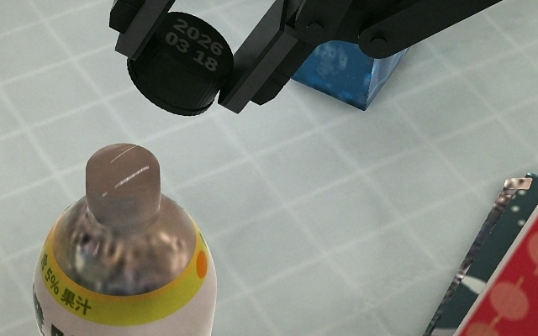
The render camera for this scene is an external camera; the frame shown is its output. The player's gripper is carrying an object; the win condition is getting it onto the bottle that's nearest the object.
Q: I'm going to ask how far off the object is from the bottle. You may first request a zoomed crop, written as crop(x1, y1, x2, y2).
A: crop(30, 0, 350, 320)
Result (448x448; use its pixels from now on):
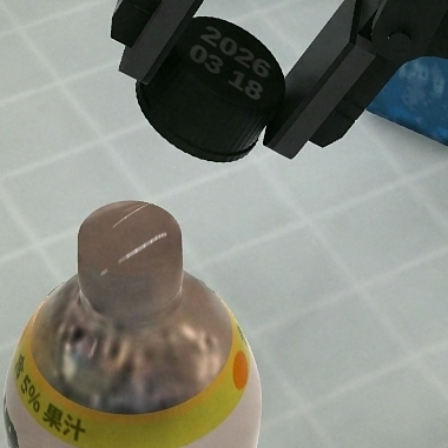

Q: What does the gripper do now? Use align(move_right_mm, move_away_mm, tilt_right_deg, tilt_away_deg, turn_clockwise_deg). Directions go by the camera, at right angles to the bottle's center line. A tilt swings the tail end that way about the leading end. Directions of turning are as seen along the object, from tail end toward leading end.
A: align(-15.7, 0.1, -27, 1, 0)
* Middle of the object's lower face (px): [195, 110]
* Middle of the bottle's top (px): [129, 237]
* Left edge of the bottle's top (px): [76, 238]
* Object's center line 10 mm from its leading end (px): [216, 81]
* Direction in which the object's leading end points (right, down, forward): [-0.51, 0.61, 0.61]
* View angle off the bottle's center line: 43°
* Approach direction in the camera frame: [-0.05, 0.68, 0.73]
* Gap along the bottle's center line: 41.4 mm
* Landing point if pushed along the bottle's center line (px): [195, 236]
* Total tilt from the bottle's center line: 27°
